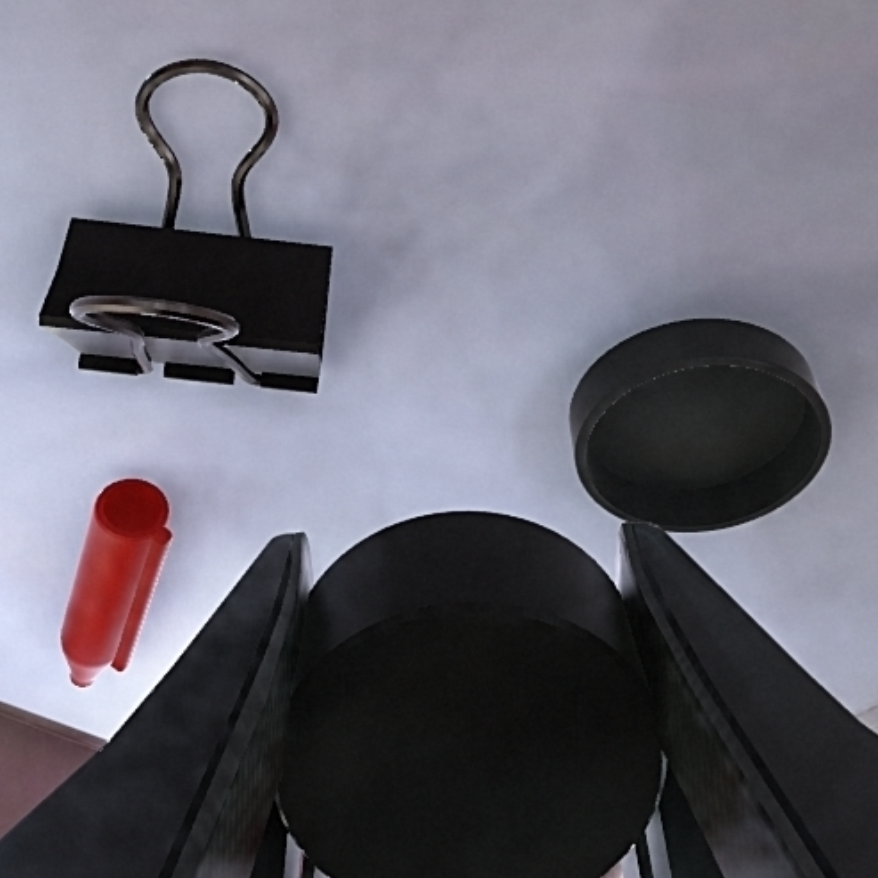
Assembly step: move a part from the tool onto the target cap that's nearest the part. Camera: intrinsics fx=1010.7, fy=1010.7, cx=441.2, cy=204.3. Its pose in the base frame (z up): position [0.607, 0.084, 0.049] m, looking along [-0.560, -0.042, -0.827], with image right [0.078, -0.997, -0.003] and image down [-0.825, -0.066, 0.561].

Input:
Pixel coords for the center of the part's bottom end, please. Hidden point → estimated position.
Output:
(462, 658)
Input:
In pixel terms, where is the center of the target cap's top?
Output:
(702, 452)
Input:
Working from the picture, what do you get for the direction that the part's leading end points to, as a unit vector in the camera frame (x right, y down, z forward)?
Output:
[-0.02, -0.28, 0.96]
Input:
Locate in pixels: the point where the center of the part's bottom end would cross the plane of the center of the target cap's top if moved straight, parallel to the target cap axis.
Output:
(458, 400)
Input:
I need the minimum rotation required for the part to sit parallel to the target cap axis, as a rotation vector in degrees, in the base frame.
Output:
[0, -18, 0]
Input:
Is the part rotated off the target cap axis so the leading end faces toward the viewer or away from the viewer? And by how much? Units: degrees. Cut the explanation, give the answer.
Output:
18 degrees away
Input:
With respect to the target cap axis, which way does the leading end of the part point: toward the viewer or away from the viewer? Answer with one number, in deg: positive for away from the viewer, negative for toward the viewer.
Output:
+18
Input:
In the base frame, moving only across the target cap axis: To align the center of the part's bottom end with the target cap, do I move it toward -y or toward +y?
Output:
-y
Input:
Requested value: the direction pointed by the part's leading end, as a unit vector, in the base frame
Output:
[-0.31, 0.00, -0.95]
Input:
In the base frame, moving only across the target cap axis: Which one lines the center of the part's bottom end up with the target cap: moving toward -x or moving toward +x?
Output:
-x
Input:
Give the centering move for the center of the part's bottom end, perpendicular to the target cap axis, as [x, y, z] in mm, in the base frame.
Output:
[-6.5, -30.6, 0.0]
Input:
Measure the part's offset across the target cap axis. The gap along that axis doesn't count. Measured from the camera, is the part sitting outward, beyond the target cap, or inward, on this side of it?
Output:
Inward
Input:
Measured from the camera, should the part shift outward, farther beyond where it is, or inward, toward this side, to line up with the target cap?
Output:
Outward
